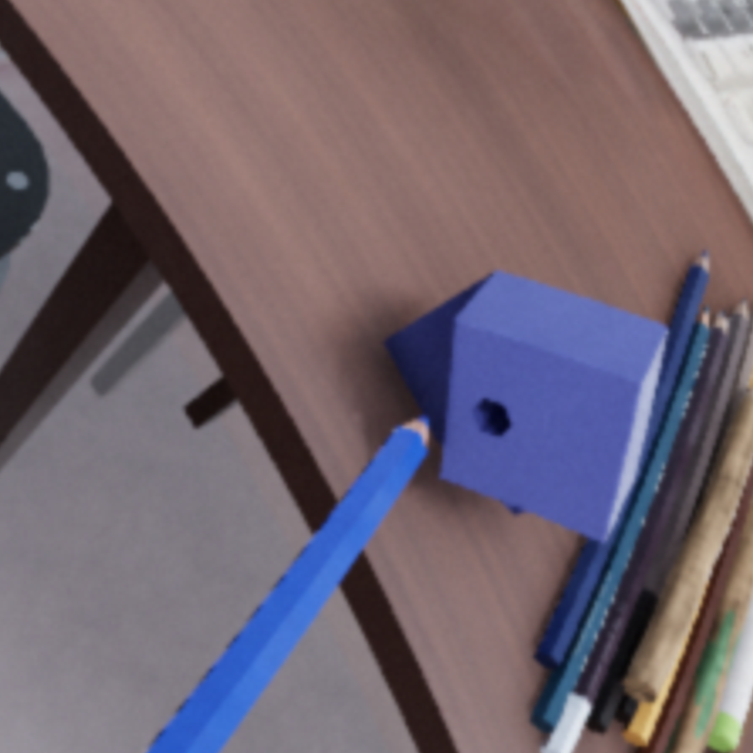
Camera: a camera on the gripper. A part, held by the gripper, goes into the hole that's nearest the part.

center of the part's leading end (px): (425, 419)
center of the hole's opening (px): (491, 417)
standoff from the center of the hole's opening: 18.3 mm
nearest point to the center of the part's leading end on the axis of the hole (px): (459, 463)
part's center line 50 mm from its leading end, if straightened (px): (301, 574)
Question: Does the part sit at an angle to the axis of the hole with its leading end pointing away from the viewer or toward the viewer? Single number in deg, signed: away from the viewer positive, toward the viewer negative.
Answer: +8
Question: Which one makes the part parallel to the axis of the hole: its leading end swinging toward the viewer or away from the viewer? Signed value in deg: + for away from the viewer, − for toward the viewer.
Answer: -8
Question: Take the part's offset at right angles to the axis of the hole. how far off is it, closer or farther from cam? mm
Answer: closer, 3.0 mm
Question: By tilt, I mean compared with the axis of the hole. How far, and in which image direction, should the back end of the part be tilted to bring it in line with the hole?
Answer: 2° to the left
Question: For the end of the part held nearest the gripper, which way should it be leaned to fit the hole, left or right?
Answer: left
